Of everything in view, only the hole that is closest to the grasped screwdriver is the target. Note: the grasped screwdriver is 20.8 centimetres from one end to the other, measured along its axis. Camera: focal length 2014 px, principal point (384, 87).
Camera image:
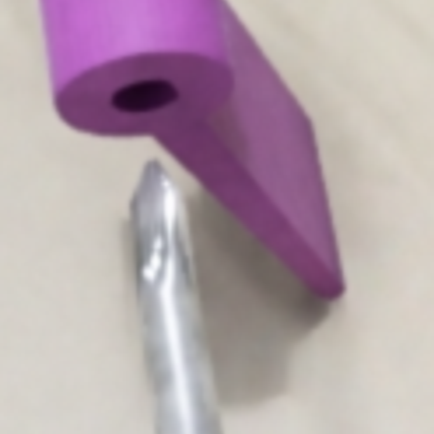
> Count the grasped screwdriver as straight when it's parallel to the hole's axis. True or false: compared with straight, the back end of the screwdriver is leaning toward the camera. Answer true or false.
true
